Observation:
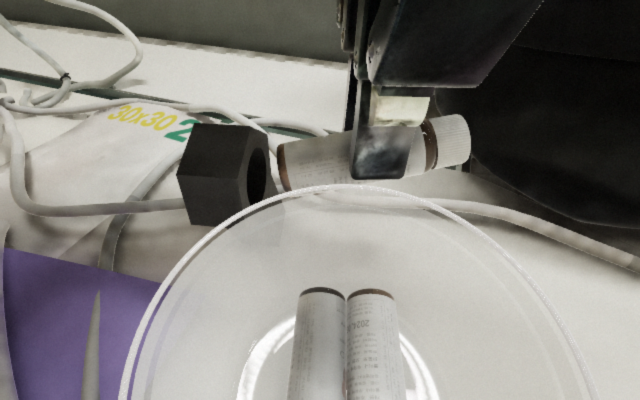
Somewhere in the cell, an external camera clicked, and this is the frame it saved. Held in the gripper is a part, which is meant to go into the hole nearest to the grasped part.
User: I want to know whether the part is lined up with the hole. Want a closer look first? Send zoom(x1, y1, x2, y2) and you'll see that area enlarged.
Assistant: zoom(180, 0, 510, 330)
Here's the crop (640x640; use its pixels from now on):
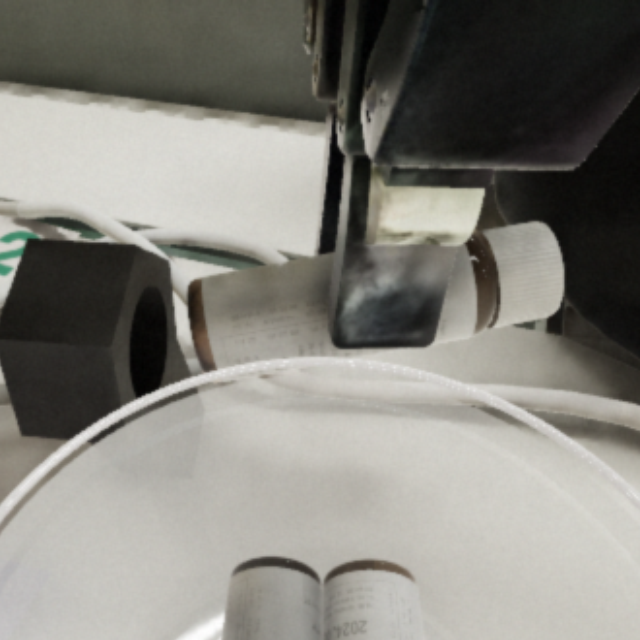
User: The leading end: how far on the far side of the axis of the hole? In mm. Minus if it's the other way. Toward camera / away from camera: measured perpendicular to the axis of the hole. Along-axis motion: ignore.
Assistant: -2.2
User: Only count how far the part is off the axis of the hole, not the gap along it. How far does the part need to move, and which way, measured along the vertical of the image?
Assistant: 3.8 mm toward the bottom
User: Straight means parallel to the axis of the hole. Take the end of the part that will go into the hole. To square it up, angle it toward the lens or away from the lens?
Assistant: Away from the lens
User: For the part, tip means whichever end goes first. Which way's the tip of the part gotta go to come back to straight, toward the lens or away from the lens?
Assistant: Away
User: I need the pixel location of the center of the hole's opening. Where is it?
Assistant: x=150, y=345
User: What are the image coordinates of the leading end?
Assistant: x=198, y=332
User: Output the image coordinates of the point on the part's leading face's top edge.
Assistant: x=188, y=281
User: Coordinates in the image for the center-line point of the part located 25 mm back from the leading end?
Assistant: x=307, y=312
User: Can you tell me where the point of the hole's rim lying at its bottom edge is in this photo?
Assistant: x=146, y=405
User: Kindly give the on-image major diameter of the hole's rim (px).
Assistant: 121
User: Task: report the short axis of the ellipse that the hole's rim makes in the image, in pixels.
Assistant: 37
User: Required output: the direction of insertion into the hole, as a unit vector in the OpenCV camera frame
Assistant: [-0.99, -0.08, 0.11]
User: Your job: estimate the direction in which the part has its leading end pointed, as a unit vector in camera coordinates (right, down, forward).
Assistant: [-0.98, 0.18, 0.05]
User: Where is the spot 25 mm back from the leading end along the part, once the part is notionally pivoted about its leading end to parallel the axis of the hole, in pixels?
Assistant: x=308, y=340
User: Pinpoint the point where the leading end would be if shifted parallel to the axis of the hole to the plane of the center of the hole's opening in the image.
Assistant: x=148, y=329
